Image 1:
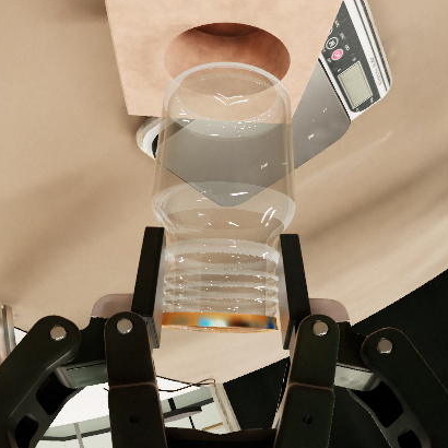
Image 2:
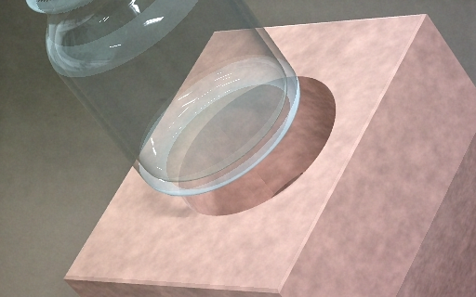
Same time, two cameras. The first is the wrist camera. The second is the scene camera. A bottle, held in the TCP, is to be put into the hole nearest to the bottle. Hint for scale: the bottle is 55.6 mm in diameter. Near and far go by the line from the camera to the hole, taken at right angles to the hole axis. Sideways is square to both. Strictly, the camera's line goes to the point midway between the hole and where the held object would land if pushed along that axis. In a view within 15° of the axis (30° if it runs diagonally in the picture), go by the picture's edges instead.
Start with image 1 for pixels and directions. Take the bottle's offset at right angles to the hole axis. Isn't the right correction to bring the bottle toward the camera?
Yes
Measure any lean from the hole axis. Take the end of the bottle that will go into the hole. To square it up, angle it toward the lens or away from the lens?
Toward the lens
